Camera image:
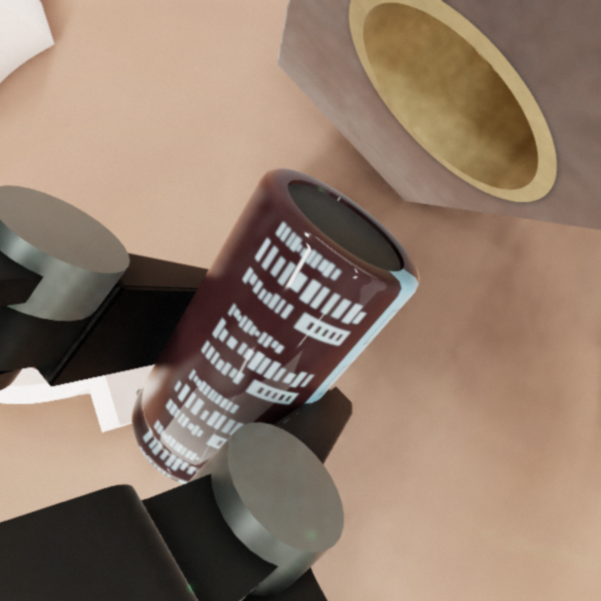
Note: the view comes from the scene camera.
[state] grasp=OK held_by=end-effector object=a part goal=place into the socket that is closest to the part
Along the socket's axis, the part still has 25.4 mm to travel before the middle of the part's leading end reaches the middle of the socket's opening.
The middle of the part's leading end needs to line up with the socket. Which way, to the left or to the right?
left
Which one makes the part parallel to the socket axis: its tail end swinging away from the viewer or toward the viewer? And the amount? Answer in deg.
toward, 20°
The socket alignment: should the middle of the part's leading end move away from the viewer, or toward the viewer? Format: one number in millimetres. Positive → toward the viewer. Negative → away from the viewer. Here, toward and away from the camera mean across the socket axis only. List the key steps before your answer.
Leading end at (349, 223), socket at (445, 109)
Gap along the axis ≈ 25.4 mm
Pushed straight in, it lands at (452, 108)
Its miss has a component of 6.4 px toward the viewer
Scale that way ≈ 2.55 px/mm
Offset = 6.4 / 2.55 = 2.5 mm
Final answer: -2.5
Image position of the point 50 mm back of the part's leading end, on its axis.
(222, 399)
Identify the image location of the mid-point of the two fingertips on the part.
(260, 369)
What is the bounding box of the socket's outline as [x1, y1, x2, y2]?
[363, 3, 537, 189]
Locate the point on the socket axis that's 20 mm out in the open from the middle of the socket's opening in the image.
(366, 197)
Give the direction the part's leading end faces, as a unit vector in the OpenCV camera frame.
[0.57, -0.70, -0.44]
